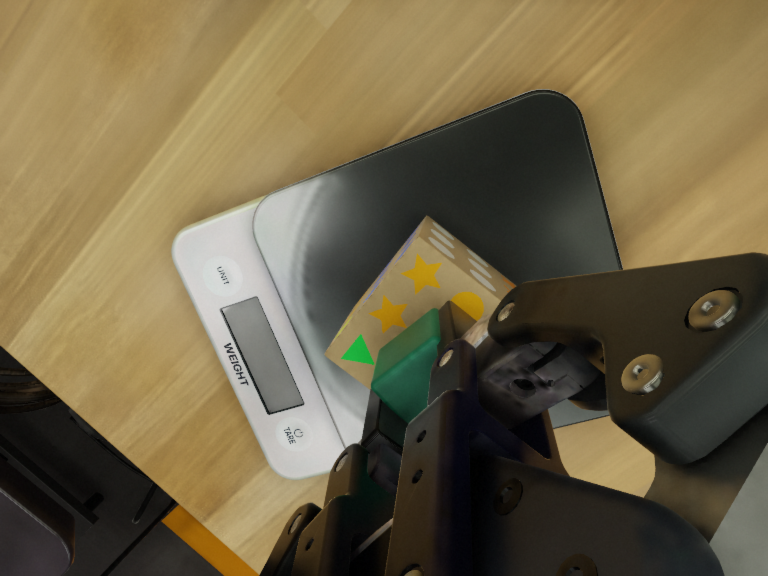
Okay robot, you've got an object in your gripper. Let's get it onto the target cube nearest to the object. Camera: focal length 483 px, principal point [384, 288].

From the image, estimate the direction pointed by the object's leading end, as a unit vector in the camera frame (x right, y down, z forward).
[0.09, -0.31, 0.95]
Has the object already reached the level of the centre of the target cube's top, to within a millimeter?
No
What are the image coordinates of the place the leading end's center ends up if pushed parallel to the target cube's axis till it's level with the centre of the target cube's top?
[431, 346]
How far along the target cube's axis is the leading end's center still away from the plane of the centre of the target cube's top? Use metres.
0.0069 m
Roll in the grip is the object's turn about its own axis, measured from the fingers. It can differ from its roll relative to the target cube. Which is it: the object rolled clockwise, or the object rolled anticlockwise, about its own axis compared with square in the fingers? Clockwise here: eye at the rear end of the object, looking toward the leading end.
Clockwise
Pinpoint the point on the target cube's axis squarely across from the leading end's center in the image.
[430, 355]
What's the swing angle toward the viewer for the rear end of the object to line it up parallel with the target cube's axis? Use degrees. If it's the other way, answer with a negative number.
+2
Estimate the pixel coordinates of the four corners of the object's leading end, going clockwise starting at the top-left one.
[376, 349], [435, 304], [485, 359], [426, 402]
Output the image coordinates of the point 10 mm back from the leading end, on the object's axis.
[430, 368]
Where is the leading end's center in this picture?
[430, 354]
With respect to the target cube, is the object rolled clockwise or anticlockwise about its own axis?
Clockwise
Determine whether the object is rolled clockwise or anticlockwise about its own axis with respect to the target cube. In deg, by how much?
Clockwise, 11 degrees
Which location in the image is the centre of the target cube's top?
[431, 347]
